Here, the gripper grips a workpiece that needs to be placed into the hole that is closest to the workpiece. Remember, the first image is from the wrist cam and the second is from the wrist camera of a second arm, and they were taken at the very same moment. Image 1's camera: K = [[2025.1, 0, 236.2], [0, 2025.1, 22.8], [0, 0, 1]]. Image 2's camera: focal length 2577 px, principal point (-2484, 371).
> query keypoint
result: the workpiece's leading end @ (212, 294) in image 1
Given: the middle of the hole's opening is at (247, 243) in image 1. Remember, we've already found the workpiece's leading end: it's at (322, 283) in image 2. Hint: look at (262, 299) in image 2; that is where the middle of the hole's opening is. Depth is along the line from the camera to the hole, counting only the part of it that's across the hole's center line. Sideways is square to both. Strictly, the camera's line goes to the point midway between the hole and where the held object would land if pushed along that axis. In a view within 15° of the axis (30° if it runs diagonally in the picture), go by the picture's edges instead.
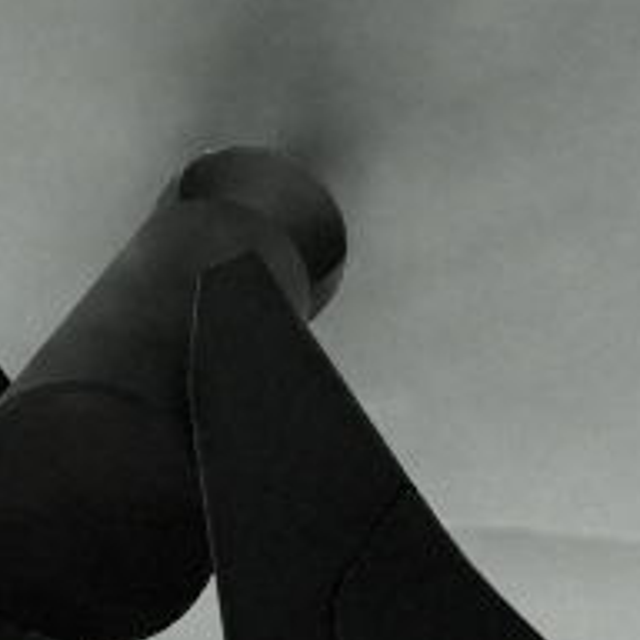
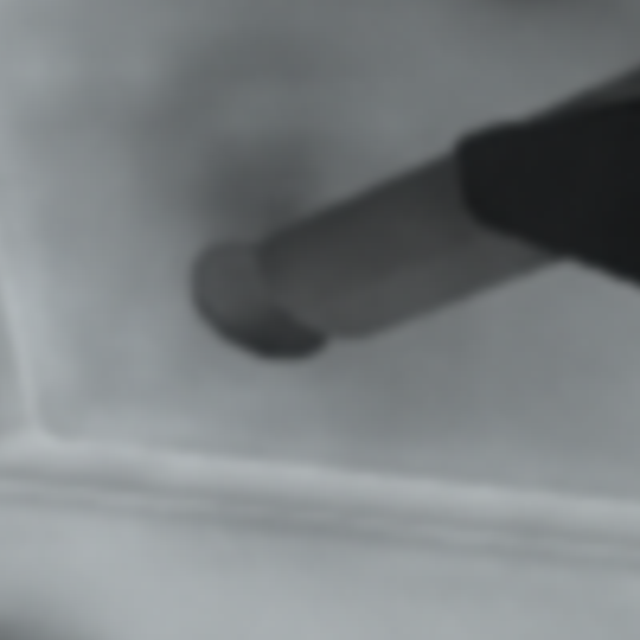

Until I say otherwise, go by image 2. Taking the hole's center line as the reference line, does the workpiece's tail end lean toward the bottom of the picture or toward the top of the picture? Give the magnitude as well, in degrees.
Up, 1°
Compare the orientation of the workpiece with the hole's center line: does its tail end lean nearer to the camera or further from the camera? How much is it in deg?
Further, 1°
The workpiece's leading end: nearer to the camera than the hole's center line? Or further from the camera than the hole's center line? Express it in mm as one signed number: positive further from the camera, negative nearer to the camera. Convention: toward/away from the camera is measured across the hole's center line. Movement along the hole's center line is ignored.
-2
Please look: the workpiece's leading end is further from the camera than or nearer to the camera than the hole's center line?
Nearer
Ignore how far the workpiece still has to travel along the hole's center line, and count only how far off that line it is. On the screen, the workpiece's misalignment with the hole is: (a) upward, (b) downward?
(b) downward
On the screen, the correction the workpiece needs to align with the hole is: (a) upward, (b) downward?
(a) upward
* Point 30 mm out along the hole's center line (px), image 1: (185, 354)
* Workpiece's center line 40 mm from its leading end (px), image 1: (114, 464)
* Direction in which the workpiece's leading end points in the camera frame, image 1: [0.14, -0.13, 0.98]
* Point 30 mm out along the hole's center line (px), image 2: (503, 201)
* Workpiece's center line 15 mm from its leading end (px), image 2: (444, 231)
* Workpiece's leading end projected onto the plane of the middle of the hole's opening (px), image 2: (253, 311)
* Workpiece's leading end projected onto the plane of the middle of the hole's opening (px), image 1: (230, 263)
